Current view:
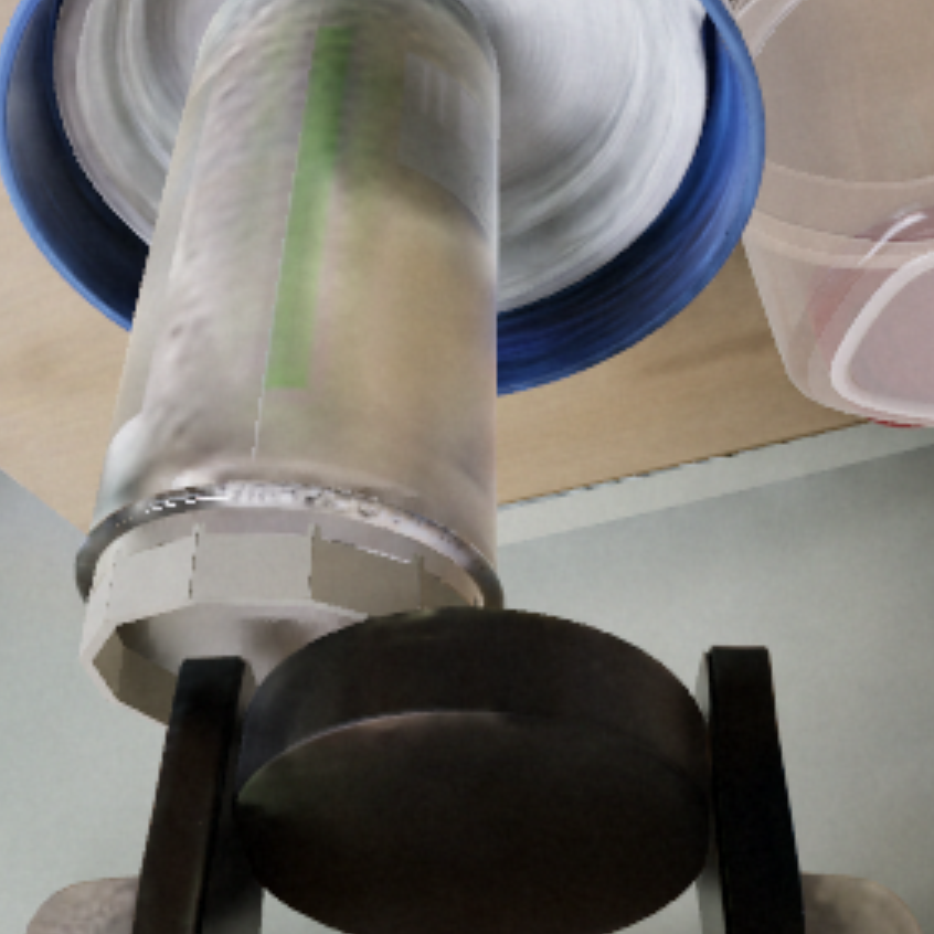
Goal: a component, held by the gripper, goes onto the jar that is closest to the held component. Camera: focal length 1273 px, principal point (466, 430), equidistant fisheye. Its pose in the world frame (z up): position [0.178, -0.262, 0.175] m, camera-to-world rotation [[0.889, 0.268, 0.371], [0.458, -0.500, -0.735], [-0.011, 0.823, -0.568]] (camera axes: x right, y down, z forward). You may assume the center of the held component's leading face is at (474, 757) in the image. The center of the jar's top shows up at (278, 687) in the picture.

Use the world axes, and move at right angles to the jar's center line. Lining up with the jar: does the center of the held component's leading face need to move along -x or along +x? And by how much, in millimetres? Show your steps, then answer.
Move right ≈ -21.5 mm, along [0.92, 0.39, 0.00]
Move to the far side ≈ -1.3 mm, along [0.39, -0.92, 0.00]
x: -21.5 × 0.92 + -1.3 × 0.39 = -20.3 mm
So: 20.3 mm -x

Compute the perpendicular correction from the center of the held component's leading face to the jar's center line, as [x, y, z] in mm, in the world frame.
[-20.3, -7.1, 0.0]

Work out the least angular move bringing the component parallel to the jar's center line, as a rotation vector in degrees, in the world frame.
[13, 7, 0]

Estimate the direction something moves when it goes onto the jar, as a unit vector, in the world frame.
[0.00, 0.00, -1.00]

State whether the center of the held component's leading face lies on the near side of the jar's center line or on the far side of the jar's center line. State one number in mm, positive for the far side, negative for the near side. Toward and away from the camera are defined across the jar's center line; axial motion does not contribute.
1.3

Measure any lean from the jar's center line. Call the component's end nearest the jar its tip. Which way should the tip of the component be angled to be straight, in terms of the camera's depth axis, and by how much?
Toward the camera, 14°

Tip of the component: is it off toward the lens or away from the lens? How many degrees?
Away from the lens, 14°
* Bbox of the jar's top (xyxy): [83, 597, 479, 755]
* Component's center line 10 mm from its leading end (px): (473, 836)
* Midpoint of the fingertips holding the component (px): (475, 674)
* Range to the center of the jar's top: 14.0 cm
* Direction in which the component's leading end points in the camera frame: [0.02, -0.65, 0.76]
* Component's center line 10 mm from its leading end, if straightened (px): (474, 845)
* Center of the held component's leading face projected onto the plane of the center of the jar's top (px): (475, 702)
